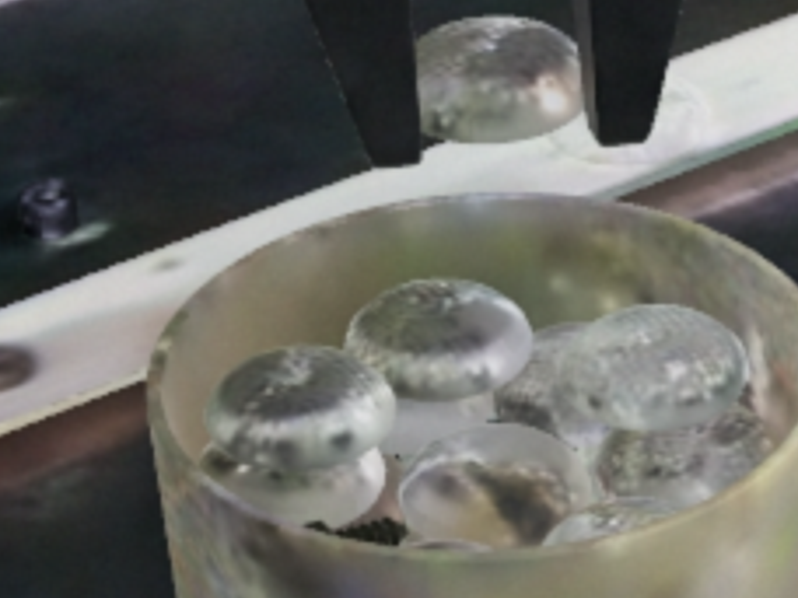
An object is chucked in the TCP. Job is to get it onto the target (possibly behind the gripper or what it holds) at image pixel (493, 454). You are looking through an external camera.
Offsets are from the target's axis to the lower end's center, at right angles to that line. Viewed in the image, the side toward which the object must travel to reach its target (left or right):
Left
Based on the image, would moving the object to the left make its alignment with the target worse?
No
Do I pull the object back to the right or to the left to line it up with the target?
left
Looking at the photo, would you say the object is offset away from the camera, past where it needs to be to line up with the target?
No
